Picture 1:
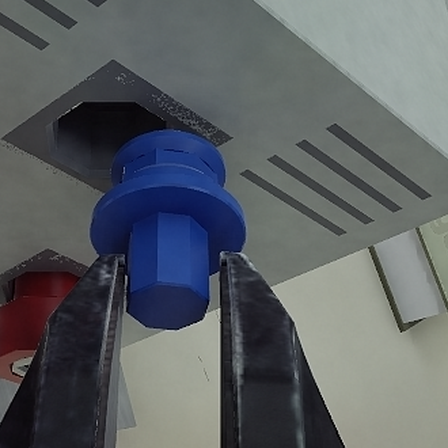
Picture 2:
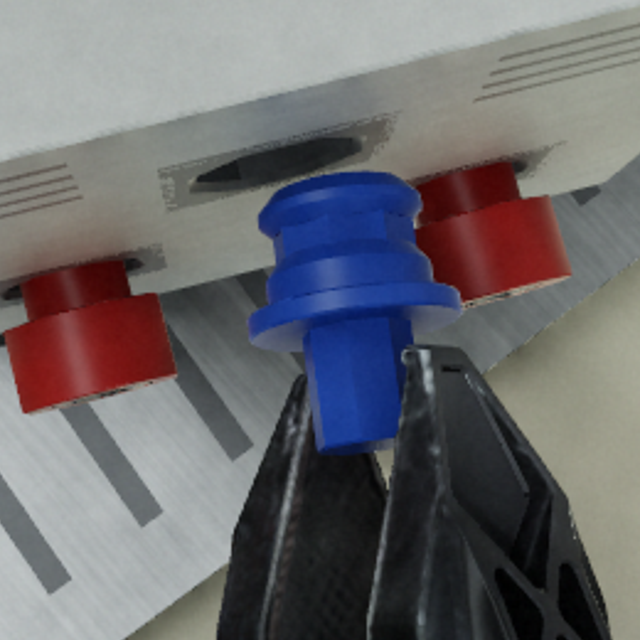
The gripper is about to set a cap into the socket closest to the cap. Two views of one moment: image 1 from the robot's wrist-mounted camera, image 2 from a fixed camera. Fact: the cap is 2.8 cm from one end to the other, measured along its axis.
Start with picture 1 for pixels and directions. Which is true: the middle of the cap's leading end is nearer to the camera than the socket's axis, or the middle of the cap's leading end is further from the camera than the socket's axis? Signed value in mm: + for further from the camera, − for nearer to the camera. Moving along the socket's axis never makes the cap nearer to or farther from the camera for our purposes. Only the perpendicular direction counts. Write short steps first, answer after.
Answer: Picture 1: leading end at (168, 162), socket at (110, 140)
Picture 2: leading end at (336, 190), socket at (275, 163)
Let g be the gap along the axis, d the offset away from picture 1's camera, and s the offset to the right in picture 1
s ≈ 9.4 mm
In picture 1 it looks 3.3 mm out along the axis: 0.8 g + 0.6 d - 0.02 s = 3.3
In picture 2 it looks 5.7 mm across the axis (right is positive): 0.65 d + 0.76 s = 5.7
Solving: g = 6.0 mm, d = -2.2 mm
Final answer: -2.2

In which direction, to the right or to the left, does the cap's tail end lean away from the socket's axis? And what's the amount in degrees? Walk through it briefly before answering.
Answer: Leading end at (168, 162)
20 mm back along its center line: (167, 262)
If it were straight, that would be at (170, 274)
The difference has a component of 3.4 px to the left
At about 6.9 px/mm, that's 3.4 / 6.9 = 0.5 mm
Its tail end leans asin(0.5 / 20) = 1° that way, so its leading end points to the right
Final answer: 1 degree left

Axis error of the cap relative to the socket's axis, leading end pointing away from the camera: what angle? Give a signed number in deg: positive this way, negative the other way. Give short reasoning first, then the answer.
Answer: Leading end at (168, 162)
20 mm back along its center line: (167, 262)
If it were straight, that would be at (170, 274)
The difference has a component of 10.5 px nearer to the camera
At about 3.3 px/mm, that's 10.5 / 3.3 = 3.2 mm
Its tail end leans asin(3.2 / 20) = 9° that way, so its leading end points further from the camera
Final answer: +9

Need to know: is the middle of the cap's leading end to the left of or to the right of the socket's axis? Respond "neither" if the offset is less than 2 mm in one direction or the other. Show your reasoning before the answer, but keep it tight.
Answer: Leading end at (168, 162), socket at (110, 140)
Gap along the axis ≈ 6.1 mm
Pushed straight in, it lands at (167, 132)
Its miss has a component of 57.4 px to the right
Scale that way ≈ 6.11 px/mm
Offset = 57.4 / 6.11 = 9.4 mm
Final answer: Right

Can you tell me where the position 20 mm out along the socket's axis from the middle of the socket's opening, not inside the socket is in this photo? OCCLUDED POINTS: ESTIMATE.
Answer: (107, 245)

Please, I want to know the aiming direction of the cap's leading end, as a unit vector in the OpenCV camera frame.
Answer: [0.03, -0.74, 0.67]

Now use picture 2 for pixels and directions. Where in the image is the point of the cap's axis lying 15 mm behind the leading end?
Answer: (355, 324)

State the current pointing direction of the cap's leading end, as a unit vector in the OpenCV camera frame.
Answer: [-0.12, -0.95, 0.29]

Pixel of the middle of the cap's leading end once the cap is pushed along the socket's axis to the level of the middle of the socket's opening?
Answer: (322, 138)

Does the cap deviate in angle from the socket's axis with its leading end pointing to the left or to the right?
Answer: Right

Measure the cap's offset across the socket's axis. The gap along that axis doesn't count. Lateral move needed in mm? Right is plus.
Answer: -5.9 mm

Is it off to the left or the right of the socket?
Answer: right
